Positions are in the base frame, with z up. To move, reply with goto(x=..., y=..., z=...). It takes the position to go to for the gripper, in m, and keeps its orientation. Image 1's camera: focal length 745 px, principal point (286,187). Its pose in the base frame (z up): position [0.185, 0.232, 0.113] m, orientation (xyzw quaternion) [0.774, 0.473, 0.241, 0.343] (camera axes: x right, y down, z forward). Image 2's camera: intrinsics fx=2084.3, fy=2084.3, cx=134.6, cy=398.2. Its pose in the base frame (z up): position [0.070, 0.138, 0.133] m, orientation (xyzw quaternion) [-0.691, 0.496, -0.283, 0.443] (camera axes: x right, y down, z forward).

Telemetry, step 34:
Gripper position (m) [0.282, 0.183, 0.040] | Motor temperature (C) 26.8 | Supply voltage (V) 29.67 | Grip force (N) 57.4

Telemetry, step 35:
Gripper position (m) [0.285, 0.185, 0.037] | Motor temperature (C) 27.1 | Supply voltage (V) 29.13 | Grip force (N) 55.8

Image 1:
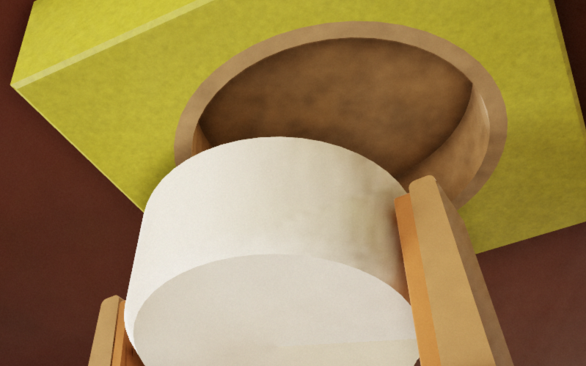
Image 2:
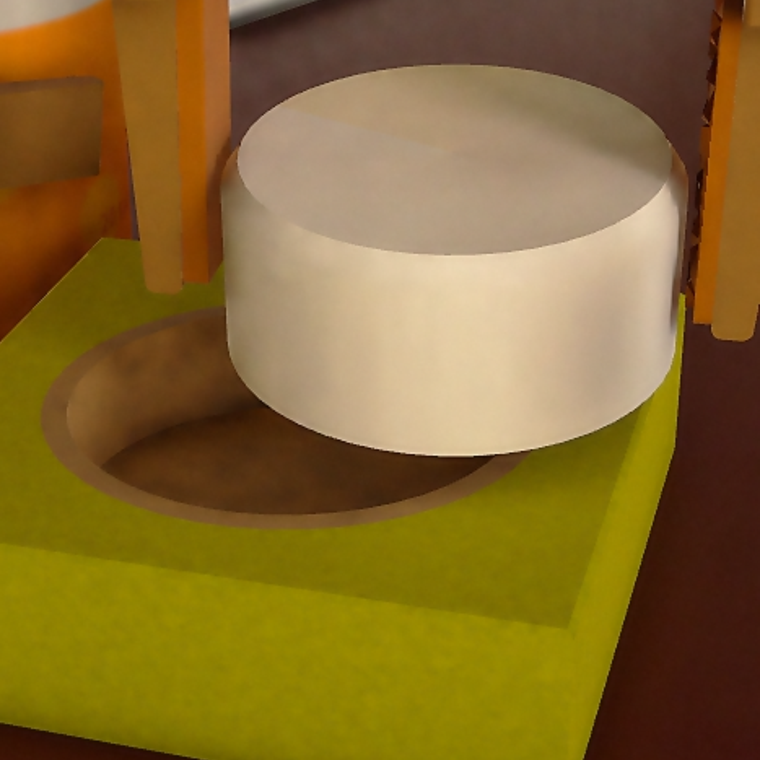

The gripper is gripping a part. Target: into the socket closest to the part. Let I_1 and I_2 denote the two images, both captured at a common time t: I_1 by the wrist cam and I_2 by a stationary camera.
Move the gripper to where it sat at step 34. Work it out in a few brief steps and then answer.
Now at [0.285, 0.185, 0.037]
Move by [-0.003, -0.002, 0.003]
x: 0.285 - 0.003 = 0.282
y: 0.185 - 0.002 = 0.183
z: 0.037 + 0.003 = 0.040
Answer: goto(x=0.282, y=0.183, z=0.040)
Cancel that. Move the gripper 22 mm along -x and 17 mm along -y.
goto(x=0.263, y=0.168, z=0.037)
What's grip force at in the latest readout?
55.8 N
